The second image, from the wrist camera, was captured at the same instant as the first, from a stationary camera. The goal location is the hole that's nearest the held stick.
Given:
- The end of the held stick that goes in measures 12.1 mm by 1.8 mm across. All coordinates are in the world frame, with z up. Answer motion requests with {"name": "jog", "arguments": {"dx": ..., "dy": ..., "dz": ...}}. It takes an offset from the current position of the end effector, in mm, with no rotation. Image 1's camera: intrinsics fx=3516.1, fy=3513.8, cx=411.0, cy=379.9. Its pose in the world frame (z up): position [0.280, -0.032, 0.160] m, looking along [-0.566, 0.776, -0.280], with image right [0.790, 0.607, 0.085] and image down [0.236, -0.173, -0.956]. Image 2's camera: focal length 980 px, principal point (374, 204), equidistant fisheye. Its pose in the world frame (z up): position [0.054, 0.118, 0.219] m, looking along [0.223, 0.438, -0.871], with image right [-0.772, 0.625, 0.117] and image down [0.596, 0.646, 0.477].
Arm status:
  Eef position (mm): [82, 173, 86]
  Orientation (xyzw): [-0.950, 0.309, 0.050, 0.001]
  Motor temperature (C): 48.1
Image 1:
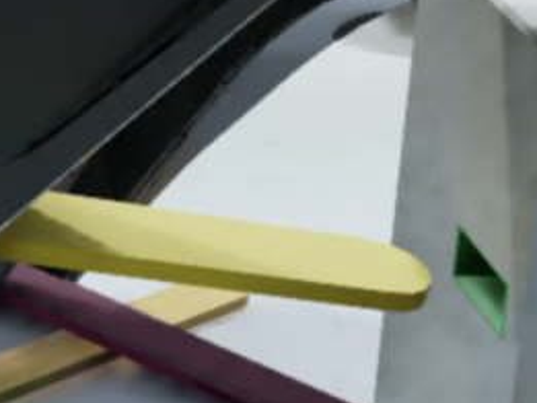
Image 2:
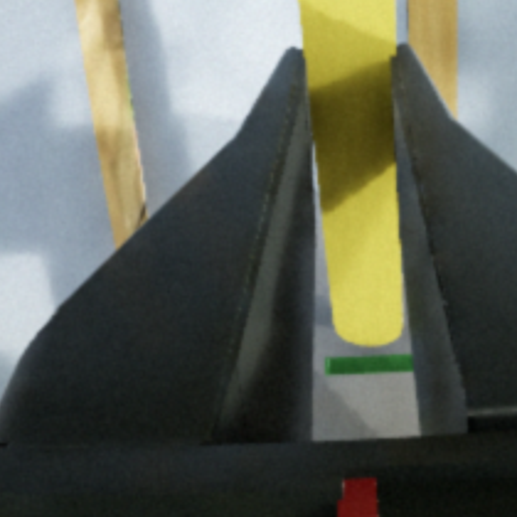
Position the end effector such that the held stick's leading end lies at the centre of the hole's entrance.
{"name": "jog", "arguments": {"dx": 3, "dy": 4, "dz": 0}}
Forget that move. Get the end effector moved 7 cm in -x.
{"name": "jog", "arguments": {"dx": -70, "dy": 0, "dz": 0}}
